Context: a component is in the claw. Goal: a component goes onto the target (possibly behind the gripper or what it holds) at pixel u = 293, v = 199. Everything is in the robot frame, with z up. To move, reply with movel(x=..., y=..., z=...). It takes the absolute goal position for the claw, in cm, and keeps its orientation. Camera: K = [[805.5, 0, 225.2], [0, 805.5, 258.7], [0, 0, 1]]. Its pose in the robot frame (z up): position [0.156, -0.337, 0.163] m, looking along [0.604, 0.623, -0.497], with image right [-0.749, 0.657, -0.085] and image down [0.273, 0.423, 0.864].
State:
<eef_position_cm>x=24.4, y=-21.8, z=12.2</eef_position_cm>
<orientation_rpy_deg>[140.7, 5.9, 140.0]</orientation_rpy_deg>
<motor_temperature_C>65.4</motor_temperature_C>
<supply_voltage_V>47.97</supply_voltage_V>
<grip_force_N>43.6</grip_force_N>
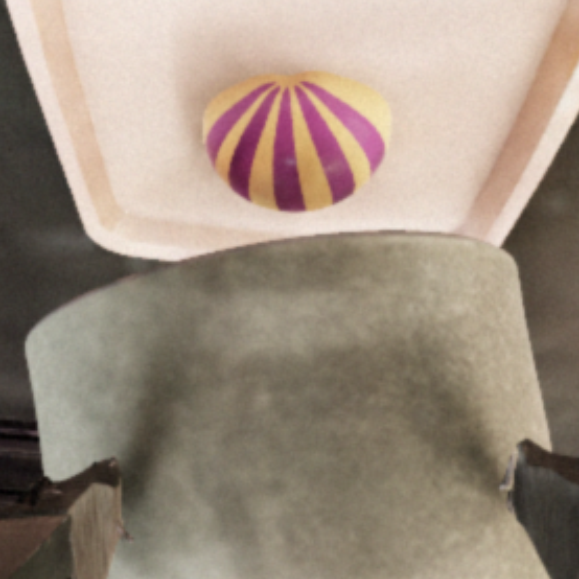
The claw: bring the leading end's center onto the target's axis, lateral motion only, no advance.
movel(x=24.2, y=-21.4, z=12.2)
